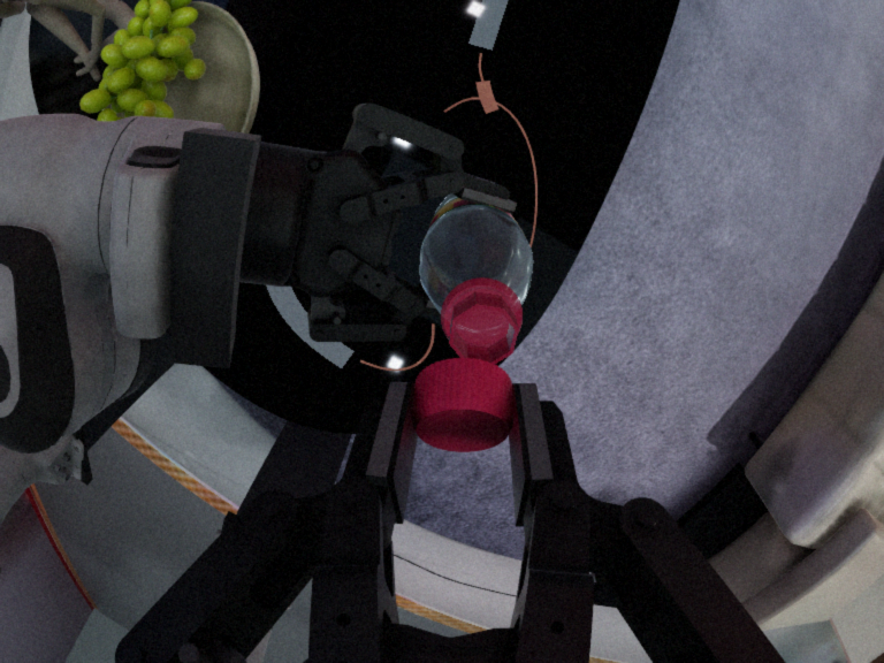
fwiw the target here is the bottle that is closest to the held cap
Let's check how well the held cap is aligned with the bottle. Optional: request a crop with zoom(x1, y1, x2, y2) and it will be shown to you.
zoom(370, 270, 570, 470)
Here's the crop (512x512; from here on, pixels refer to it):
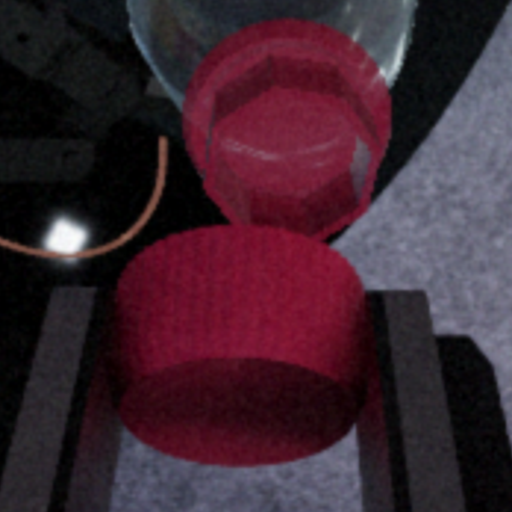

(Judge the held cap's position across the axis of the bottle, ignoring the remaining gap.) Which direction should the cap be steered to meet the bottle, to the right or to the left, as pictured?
It should be steered to the right.

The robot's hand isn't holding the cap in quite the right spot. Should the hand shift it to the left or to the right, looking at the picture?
It should shift it to the right.

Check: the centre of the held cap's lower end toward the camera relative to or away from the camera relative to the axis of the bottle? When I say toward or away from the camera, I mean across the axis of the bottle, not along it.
Away

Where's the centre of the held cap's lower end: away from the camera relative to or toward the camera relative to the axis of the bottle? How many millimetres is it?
Away, 6.7 mm

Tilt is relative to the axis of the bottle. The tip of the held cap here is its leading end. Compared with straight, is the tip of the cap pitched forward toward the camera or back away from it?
The tip is pitched forward toward the camera.

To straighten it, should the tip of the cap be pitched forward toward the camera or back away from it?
The tip should be pitched back away from the camera.

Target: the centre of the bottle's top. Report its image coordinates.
(291, 170)

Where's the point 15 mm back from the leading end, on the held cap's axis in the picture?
(237, 409)

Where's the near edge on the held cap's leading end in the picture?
(233, 223)

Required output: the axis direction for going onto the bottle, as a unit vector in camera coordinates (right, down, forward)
[0.05, -0.44, 0.90]

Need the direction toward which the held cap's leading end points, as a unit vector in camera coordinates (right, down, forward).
[0.05, -0.75, 0.66]

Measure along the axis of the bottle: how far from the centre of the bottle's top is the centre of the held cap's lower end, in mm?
21.4 mm
